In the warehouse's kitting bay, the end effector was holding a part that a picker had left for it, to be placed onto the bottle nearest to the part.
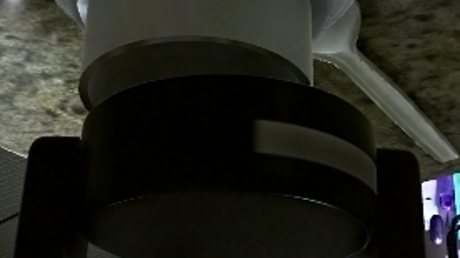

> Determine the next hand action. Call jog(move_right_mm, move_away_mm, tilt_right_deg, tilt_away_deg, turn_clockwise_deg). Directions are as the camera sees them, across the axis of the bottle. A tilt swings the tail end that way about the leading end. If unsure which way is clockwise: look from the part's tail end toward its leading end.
jog(-4.6, -4.5, 0, -3, 0)
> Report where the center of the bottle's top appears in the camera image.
[196, 98]
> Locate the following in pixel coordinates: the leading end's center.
[229, 137]
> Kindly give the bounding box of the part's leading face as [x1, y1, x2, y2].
[82, 71, 375, 187]
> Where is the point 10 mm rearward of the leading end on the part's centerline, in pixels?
[227, 206]
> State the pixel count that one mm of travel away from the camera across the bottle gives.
3.5
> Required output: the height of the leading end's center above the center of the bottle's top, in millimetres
3
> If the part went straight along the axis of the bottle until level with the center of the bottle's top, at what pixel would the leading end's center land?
[229, 115]
